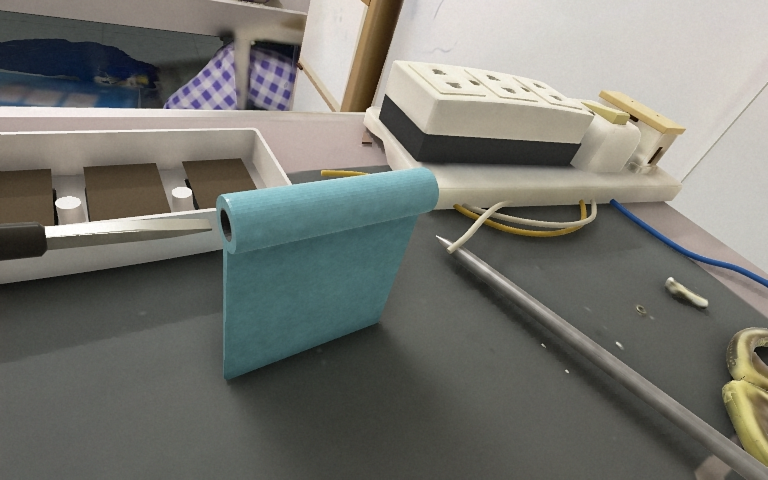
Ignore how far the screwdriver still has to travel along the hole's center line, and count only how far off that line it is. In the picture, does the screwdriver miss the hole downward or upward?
It misses upward in the picture.
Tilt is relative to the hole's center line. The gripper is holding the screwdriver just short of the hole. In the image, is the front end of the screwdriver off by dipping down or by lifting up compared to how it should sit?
down
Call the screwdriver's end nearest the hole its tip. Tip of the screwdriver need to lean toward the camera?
Yes
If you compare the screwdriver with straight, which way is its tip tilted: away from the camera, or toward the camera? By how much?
Away from the camera, 3 degrees
